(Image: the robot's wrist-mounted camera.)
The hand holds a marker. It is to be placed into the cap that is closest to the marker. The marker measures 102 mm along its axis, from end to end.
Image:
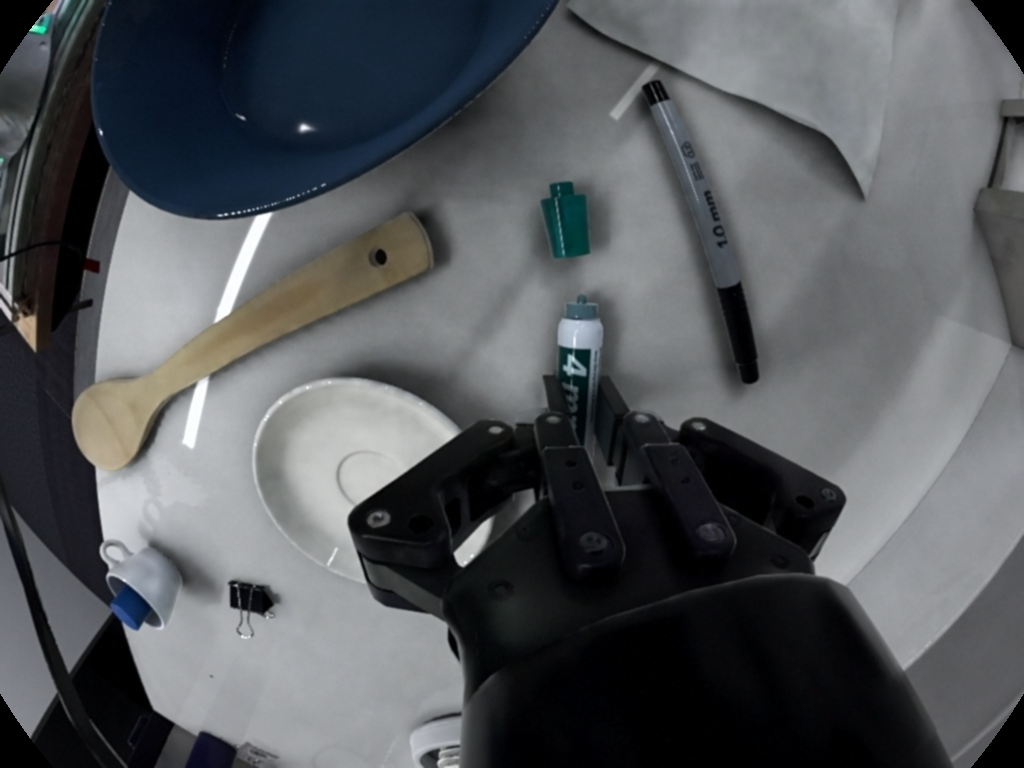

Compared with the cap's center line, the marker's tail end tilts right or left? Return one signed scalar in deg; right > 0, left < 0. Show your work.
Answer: Leading end at [581, 294]
50 mm back along its center line: [575, 415]
If it were straight, that would be at [594, 410]
The difference has a component of 18.7 px left
At about 2.37 px/mm, that's 18.7 / 2.37 = 7.9 mm
Its tail end leans asin(7.9 / 50) = 9° that way, so its leading end points right
=> -9

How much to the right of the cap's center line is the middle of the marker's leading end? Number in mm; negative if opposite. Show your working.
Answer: Leading end at [581, 294], cap at [571, 255]
Gap along the axis ≈ 15.4 mm
Pushed straight in, it lands at [576, 254]
Its miss has a component of 5.2 px right
Scale that way ≈ 2.63 px/mm
Offset = 5.2 / 2.63 = 2.0 mm
=> 2.0

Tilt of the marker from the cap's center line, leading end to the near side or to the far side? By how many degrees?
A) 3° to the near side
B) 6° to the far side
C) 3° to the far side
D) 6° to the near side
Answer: B
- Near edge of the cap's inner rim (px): [571, 257]
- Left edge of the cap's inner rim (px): [554, 257]
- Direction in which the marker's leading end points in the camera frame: [0.01, -0.96, -0.28]
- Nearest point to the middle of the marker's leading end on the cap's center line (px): [576, 294]
